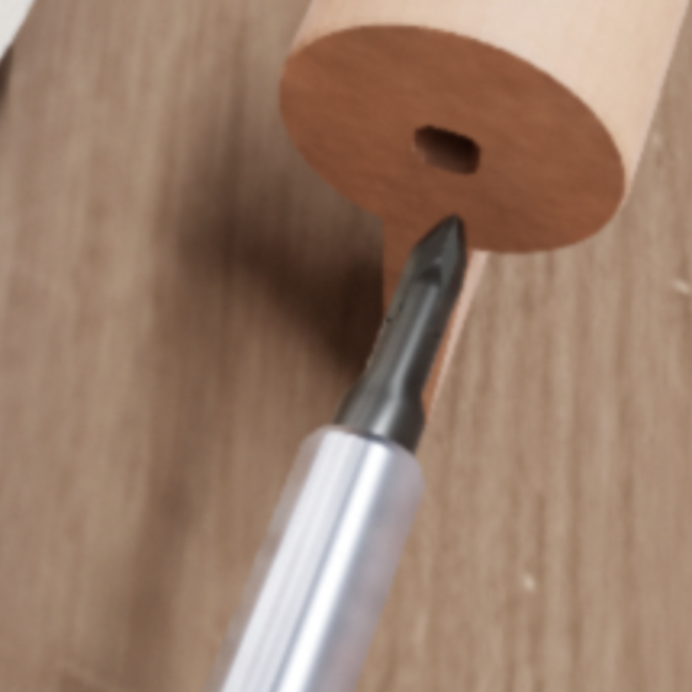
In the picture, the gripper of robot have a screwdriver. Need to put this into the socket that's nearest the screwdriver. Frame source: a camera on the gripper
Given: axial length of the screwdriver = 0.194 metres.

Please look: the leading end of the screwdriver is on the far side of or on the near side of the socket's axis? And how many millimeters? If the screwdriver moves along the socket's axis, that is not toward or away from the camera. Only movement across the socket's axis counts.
near side, 3.1 mm
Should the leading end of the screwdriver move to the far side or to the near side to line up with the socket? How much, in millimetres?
far side, 3.1 mm
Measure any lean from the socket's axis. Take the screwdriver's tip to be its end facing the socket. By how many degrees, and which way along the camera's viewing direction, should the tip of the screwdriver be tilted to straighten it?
2° toward the camera
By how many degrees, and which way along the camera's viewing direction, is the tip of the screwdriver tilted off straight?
2° away from the camera
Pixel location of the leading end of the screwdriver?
[455, 219]
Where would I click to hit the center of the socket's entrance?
[446, 151]
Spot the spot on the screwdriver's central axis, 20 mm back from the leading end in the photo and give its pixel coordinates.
[361, 466]
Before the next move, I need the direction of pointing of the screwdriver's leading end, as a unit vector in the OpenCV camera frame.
[0.35, -0.84, 0.41]
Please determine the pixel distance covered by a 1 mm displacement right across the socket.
13.3
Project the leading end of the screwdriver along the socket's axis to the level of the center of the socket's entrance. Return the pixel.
[484, 139]
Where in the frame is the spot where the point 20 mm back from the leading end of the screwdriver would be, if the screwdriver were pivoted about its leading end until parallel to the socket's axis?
[361, 470]
